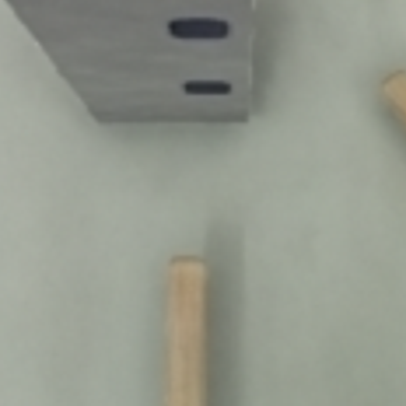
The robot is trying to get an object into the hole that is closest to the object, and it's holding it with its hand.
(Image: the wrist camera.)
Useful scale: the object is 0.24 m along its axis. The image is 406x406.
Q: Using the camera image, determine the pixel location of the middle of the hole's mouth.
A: [207, 88]
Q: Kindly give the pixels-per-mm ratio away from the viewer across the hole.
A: 1.4
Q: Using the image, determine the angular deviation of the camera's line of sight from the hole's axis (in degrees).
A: 73
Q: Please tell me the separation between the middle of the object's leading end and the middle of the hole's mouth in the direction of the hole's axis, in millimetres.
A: 34.3
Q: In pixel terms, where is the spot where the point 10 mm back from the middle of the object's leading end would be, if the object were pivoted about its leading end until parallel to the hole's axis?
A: [186, 310]
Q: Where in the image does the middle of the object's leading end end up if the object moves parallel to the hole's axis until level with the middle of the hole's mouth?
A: [191, 85]
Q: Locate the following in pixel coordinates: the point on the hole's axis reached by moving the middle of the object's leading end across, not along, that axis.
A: [203, 258]
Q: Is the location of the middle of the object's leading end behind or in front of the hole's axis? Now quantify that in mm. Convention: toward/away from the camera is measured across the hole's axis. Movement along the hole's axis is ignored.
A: Hard to tell from this view: probably between 11.0 mm in front and 0.0 mm. A closer look or another angle would help.
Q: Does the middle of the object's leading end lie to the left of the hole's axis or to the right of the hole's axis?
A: left
